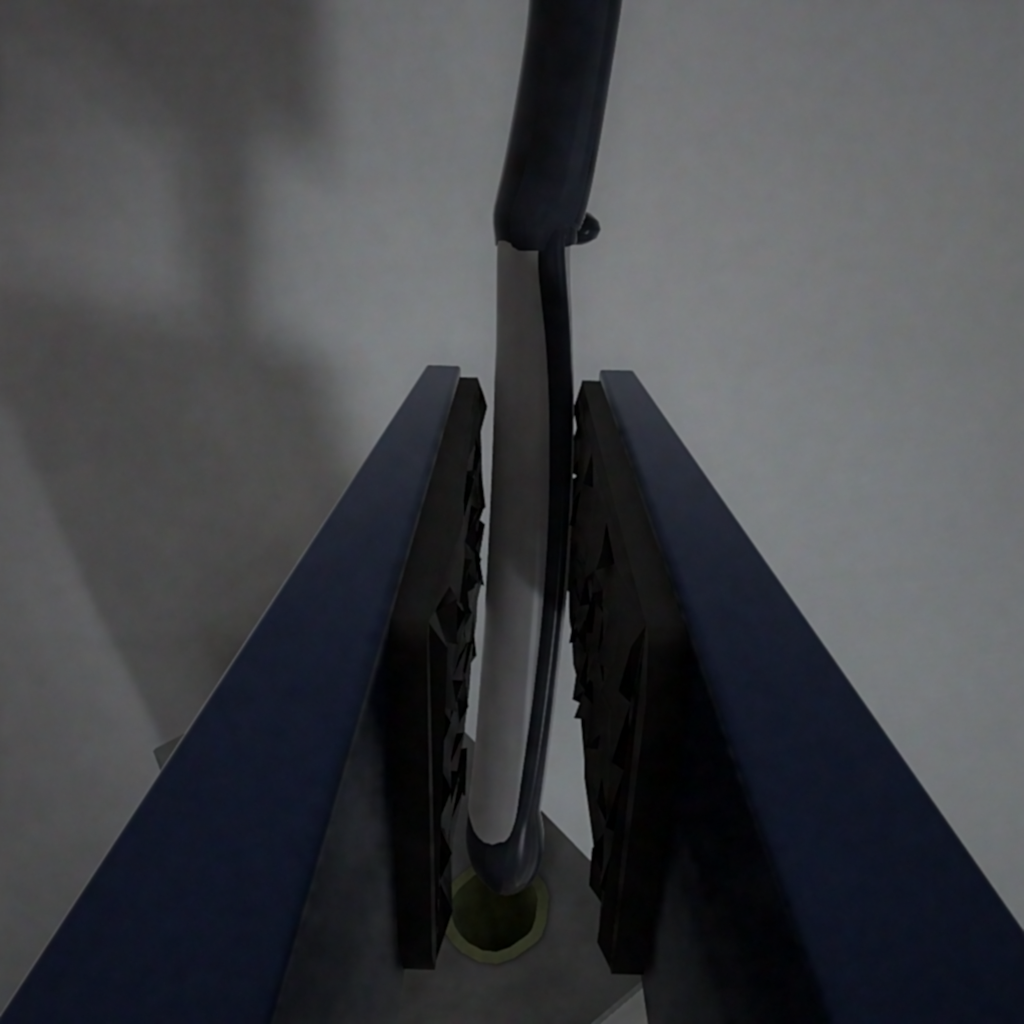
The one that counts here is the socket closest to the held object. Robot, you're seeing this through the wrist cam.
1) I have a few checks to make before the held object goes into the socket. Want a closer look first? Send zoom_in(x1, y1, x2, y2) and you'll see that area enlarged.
zoom_in(250, 574, 700, 1024)
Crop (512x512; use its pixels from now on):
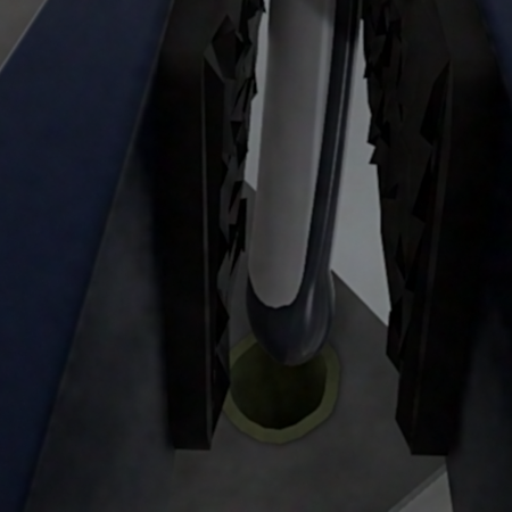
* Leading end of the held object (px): [287, 338]
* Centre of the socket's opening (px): [278, 380]
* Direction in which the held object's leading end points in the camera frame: [-0.05, 0.91, 0.41]
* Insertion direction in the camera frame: [0.17, 0.87, 0.46]
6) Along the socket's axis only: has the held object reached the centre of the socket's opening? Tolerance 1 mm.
No
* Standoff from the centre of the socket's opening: 7.2 mm
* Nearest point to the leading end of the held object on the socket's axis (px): [267, 340]
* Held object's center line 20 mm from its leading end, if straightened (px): [255, 214]
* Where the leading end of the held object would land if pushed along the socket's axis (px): [297, 377]
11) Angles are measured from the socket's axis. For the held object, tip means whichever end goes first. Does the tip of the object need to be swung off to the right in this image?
Yes.
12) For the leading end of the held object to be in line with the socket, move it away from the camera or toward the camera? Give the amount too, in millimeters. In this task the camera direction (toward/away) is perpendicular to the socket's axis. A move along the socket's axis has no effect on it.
Away, 0.6 mm
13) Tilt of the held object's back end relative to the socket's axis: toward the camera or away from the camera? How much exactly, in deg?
0°
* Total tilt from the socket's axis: 13°
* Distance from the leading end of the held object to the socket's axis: 2.4 mm
